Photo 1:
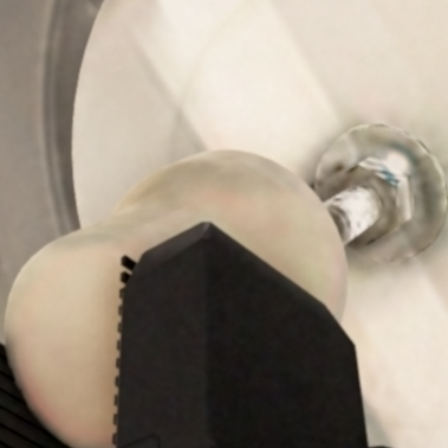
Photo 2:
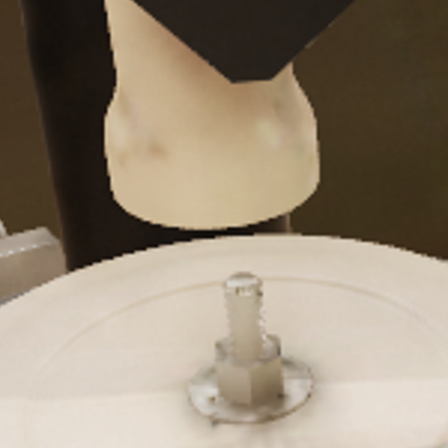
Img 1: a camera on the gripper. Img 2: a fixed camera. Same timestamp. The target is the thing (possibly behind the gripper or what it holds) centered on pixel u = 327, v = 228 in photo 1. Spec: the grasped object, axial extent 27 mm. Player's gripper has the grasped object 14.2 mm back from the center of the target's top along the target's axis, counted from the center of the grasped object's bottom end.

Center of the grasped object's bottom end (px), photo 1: (239, 264)
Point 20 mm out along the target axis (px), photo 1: (244, 283)
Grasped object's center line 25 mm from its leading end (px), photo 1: (103, 344)
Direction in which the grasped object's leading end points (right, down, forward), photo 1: [0.51, -0.06, 0.86]
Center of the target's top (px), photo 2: (242, 279)
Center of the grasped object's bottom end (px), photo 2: (218, 184)
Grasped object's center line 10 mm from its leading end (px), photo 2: (209, 100)
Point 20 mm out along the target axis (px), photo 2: (228, 125)
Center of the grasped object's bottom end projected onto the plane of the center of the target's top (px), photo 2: (228, 292)
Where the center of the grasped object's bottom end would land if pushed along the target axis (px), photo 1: (298, 227)
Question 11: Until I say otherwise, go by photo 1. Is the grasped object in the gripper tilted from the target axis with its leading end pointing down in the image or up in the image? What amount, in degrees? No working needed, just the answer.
Down, 1°
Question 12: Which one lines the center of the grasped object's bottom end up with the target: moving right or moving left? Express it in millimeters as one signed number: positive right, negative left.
3
